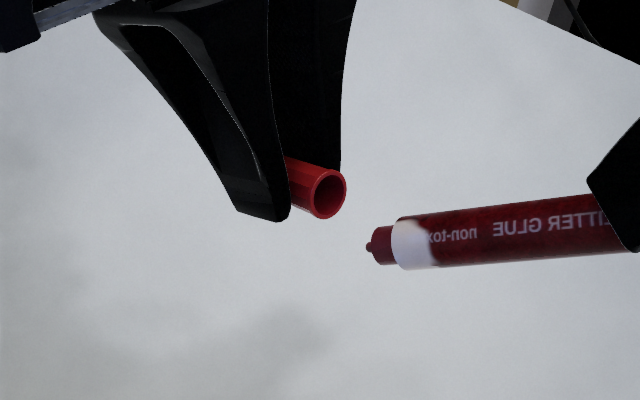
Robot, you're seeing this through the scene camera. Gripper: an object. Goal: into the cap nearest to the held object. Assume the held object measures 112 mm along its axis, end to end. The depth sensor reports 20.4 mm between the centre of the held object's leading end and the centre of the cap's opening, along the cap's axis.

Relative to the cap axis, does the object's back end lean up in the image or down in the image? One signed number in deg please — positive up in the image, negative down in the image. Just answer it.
22

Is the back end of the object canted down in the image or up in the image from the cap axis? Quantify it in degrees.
up, 22 degrees

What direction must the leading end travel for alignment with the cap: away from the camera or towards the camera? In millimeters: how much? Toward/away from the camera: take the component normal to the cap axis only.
away, 0.6 mm

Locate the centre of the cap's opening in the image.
[328, 195]

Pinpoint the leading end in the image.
[366, 247]

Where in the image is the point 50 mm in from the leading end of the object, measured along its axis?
[533, 230]

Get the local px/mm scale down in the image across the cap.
3.5

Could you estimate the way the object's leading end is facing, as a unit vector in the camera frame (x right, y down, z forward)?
[-0.77, 0.11, 0.62]

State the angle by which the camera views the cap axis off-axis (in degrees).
47 degrees

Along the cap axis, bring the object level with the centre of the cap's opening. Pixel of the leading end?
[315, 226]
